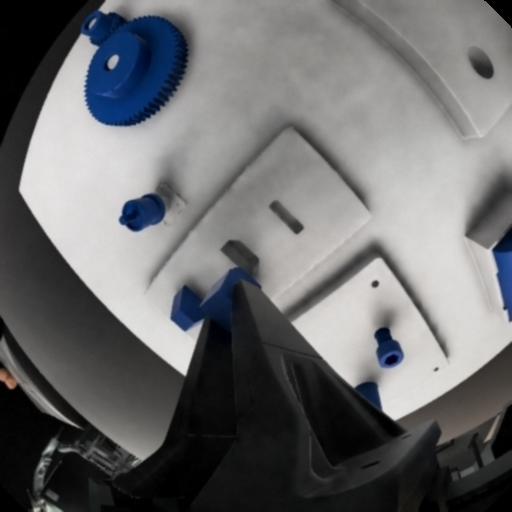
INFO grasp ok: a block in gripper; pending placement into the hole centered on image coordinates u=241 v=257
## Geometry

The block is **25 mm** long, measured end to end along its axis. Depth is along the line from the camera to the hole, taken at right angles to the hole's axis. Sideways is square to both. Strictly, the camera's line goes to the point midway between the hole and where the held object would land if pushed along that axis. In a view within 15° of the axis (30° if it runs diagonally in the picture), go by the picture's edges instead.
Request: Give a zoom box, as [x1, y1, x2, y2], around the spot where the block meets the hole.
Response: [190, 220, 320, 350]
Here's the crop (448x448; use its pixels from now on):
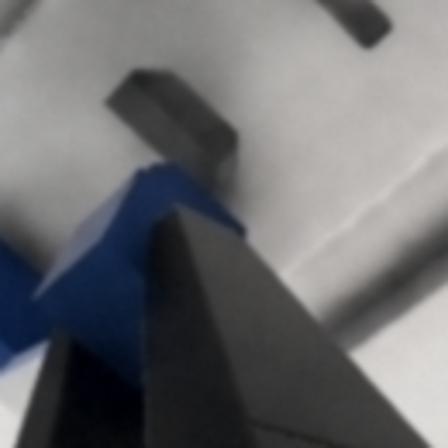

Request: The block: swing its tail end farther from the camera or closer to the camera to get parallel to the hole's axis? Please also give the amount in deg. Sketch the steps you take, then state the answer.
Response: If it were straight, the block would be seen about 31° from end-on
It's seen about 33° from end-on
Its tail end leans 33 - 31 = 2° farther from the camera, so its leading end points closer to the camera
Final answer: 2 degrees closer

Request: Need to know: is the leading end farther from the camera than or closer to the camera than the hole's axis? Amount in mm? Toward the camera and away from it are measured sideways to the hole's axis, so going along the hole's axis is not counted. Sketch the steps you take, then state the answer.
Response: Leading end at (190, 214), hole at (178, 127)
Gap along the axis ≈ 4.7 mm
Pushed straight in, it lands at (198, 198)
Its miss has a component of 53.3 px farther from the camera
Scale that way ≈ 6.72 px/mm
Offset = 53.3 / 6.72 = 7.9 mm
Final answer: 7.9 mm farther

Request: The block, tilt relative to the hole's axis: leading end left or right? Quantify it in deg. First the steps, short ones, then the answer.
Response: Leading end at (190, 214)
20 mm back along its center line: (153, 307)
If it were straight, that would be at (150, 302)
The difference has a component of 4.9 px right
At about 9.28 px/mm, that's 4.9 / 9.28 = 0.5 mm
Its tail end leans asin(0.5 / 20) = 1° that way, so its leading end points left
Final answer: 1 degree left

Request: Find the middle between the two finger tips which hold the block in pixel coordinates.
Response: (151, 275)

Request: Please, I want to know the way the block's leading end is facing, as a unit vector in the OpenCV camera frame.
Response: [0.17, -0.41, 0.90]
